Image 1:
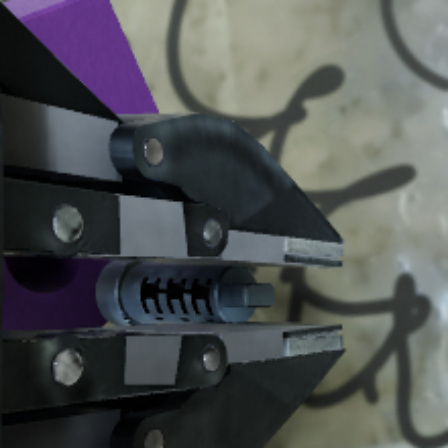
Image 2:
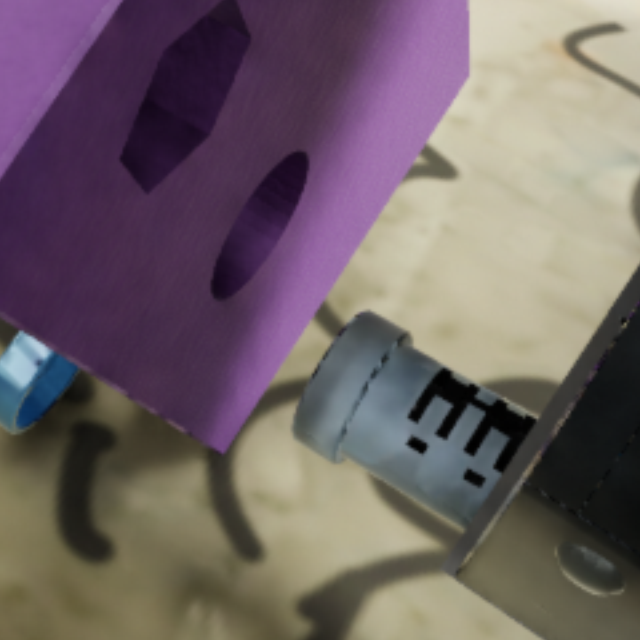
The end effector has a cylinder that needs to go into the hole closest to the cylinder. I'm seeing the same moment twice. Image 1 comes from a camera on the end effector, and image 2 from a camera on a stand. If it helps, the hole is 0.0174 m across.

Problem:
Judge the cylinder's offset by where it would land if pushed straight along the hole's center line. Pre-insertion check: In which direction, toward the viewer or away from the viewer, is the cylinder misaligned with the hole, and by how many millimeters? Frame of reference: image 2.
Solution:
Toward the viewer, 2.3 mm
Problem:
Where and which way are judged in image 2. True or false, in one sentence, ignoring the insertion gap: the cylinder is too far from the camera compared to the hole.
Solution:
False, it is not too far from the camera.
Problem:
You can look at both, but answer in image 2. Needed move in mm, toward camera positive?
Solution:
-2.3 mm
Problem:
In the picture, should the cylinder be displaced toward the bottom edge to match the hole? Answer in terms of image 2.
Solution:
No
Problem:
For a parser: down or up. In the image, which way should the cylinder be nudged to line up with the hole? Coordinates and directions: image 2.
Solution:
up
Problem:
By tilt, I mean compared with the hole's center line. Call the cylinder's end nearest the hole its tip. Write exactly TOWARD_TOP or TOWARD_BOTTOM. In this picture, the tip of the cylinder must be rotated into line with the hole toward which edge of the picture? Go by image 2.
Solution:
TOWARD_TOP
